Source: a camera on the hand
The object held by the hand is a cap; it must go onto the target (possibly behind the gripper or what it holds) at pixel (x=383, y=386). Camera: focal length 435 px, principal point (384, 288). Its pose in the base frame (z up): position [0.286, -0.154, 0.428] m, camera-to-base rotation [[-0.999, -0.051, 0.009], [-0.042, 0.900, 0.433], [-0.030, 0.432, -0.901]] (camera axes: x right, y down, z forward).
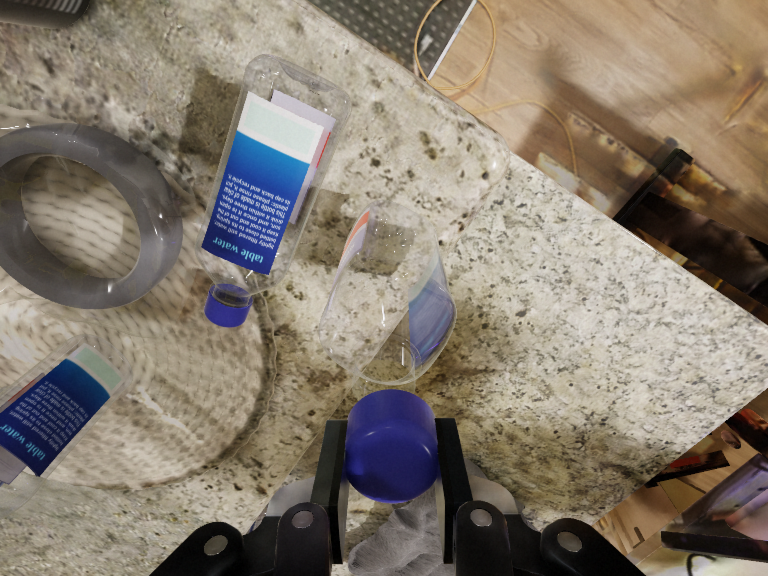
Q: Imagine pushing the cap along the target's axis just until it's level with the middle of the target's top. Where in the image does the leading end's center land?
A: (392, 382)
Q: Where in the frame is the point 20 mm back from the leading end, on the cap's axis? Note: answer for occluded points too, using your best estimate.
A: (391, 469)
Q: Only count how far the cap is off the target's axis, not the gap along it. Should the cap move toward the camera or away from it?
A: away
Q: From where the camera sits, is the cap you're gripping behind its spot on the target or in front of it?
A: In front
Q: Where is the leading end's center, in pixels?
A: (391, 428)
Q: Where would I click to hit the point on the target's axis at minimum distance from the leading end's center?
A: (381, 432)
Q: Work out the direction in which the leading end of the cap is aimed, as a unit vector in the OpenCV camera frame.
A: [0.02, -0.31, 0.95]
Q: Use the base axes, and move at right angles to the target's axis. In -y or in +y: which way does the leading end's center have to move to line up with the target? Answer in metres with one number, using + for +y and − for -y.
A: +0.0021
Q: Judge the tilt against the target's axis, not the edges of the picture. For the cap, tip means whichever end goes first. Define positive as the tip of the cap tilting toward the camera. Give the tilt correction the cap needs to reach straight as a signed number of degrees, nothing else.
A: 7.6
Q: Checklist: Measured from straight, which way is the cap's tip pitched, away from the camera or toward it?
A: The tip is pitched 7.6° away from the camera.
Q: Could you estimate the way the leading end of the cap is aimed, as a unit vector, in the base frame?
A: [0.01, 0.13, -0.99]
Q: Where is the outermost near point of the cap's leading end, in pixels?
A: (393, 388)
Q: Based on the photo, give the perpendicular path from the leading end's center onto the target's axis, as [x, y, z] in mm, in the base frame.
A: [3.5, 2.1, 0.0]
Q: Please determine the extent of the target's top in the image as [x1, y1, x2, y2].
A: [351, 360, 415, 411]
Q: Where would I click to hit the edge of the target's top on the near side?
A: (384, 359)
